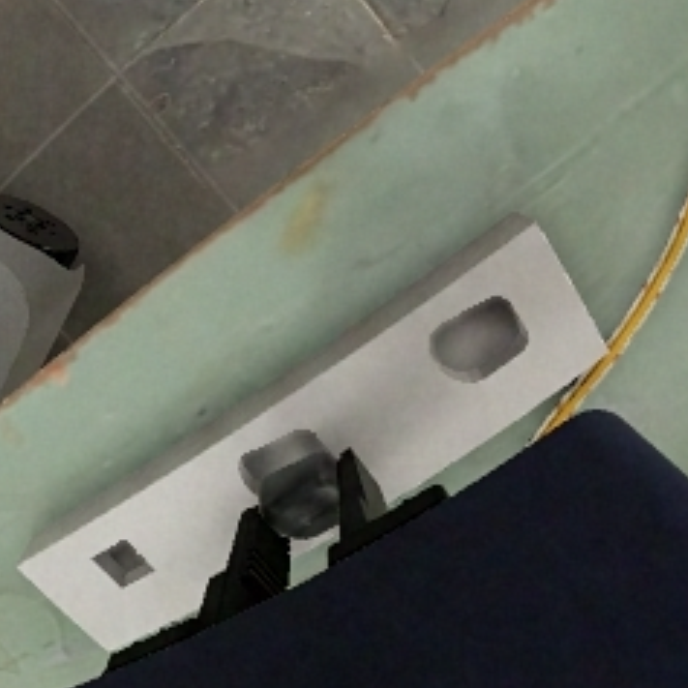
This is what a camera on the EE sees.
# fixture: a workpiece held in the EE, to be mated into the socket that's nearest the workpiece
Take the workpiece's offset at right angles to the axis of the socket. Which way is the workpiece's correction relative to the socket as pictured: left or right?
Left
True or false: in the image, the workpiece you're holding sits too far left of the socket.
False
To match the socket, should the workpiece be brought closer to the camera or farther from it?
Closer
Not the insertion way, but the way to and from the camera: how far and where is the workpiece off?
2.5 mm too far from the camera
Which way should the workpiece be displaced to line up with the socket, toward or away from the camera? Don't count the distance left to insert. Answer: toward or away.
toward
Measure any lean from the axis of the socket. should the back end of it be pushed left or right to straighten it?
left
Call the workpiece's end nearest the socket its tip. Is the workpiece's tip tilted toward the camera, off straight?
Yes.
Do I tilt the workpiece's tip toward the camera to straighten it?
No.
